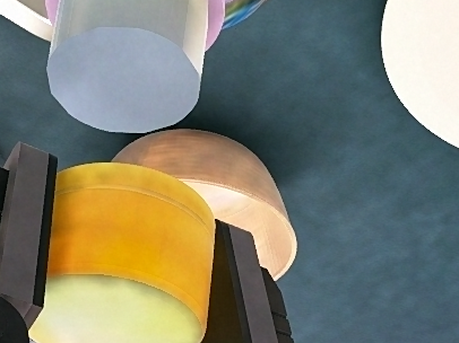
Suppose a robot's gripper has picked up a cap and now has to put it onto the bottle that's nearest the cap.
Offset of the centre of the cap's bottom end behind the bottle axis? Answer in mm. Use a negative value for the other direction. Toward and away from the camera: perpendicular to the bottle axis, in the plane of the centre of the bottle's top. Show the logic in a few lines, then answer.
Leading end at [123, 218], bottle at [123, 83]
Gap along the axis ≈ 18.0 mm
Pushed straight on, it lands at [133, 140]
Its miss has a component of 54.6 px away from the viewer
Scale that way ≈ 3.64 px/mm
Offset = 54.6 / 3.64 = 15.0 mm
Answer: 15.0
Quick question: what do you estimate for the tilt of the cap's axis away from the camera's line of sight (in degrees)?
56°
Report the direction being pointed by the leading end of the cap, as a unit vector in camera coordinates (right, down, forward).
[0.13, -0.76, 0.64]
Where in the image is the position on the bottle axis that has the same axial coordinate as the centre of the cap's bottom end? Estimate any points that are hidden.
[111, 164]
